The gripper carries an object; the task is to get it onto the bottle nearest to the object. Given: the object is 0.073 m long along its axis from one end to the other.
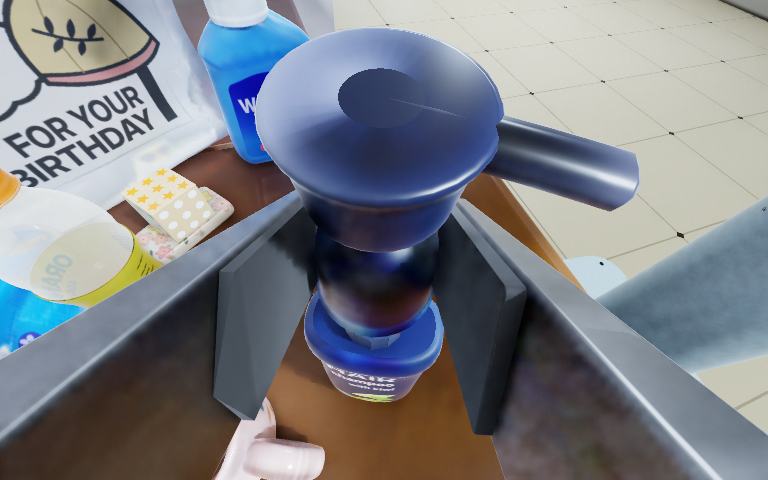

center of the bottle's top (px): (375, 307)
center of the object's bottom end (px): (376, 275)
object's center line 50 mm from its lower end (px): (378, 192)
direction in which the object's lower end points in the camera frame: [-0.03, 0.45, 0.89]
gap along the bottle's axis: 45 mm
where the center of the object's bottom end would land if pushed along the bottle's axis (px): (374, 319)
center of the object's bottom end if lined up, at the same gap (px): (377, 261)
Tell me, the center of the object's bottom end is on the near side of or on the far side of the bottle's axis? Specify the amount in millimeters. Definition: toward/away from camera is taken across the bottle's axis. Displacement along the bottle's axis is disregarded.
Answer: near side, 6 mm
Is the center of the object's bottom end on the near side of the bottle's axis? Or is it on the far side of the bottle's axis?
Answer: near side
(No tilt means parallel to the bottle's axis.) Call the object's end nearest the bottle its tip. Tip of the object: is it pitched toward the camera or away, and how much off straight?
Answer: Away, 7°
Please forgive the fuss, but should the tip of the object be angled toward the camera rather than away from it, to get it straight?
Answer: Yes
